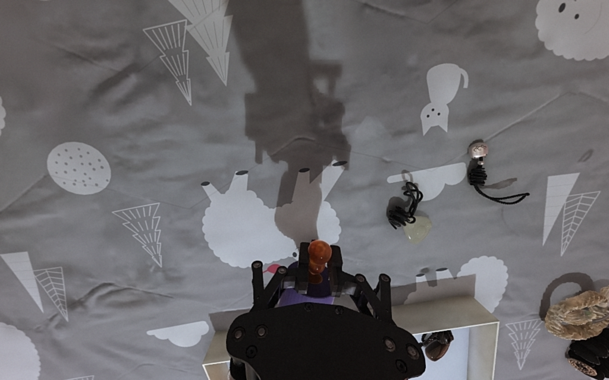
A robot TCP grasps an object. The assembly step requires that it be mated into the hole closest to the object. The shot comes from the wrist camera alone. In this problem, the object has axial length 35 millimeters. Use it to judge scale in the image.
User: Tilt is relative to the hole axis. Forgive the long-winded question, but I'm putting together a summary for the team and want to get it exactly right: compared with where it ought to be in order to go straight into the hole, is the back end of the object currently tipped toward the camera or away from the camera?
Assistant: Toward
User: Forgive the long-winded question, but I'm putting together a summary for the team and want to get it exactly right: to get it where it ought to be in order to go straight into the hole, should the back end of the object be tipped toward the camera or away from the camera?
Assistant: Away
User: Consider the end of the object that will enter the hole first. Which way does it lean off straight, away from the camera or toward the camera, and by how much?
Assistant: Away from the camera, 19.7°
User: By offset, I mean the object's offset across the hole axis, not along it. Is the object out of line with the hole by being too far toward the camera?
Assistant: No
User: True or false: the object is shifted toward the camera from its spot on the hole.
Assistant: False
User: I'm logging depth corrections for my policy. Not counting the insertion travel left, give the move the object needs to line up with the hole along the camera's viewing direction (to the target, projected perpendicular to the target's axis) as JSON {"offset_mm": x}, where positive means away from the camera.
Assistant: {"offset_mm": -2.5}
